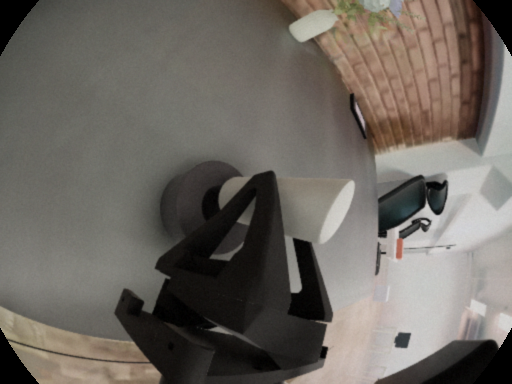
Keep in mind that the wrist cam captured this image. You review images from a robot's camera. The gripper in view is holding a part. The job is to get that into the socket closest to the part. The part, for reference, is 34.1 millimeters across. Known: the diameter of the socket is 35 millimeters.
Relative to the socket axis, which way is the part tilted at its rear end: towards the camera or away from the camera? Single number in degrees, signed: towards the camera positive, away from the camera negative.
3.8
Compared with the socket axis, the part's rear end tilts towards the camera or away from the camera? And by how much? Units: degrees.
towards, 3.8°
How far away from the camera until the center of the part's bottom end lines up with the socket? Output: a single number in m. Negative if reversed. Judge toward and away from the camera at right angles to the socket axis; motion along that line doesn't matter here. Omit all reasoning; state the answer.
-0.0087
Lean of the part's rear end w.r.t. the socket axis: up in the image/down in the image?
down
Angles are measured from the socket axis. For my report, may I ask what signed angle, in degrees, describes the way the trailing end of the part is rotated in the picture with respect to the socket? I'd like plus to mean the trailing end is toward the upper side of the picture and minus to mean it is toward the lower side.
-9.9°
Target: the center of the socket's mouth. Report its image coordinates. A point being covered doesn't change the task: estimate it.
[220, 207]
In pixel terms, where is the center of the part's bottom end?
[236, 198]
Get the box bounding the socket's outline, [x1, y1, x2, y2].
[201, 185, 237, 229]
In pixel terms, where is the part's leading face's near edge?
[217, 200]
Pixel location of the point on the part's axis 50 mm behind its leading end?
[286, 206]
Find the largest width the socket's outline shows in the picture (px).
44 px
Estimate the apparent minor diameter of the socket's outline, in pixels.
36 px
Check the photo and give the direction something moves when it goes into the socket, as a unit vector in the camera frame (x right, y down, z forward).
[-0.71, 0.11, 0.70]
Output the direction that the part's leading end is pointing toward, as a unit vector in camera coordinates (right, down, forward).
[-0.67, -0.06, 0.74]
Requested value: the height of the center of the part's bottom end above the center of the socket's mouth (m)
0.0097 m
